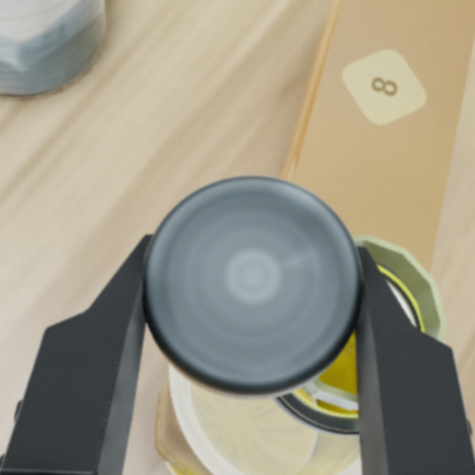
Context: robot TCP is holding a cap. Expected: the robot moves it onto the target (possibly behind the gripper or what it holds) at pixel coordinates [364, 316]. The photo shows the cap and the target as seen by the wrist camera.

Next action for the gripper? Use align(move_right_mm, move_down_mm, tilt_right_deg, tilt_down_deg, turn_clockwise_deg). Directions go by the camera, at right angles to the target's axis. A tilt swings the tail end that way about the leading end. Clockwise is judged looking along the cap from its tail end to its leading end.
align(24.0, 2.5, 8, -3, 0)
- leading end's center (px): [252, 291]
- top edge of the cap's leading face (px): [254, 190]
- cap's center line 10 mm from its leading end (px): [252, 280]
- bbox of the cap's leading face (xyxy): [144, 190, 357, 399]
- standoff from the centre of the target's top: 6.0 mm
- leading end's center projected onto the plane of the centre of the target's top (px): [247, 298]
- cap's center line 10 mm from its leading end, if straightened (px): [260, 277]
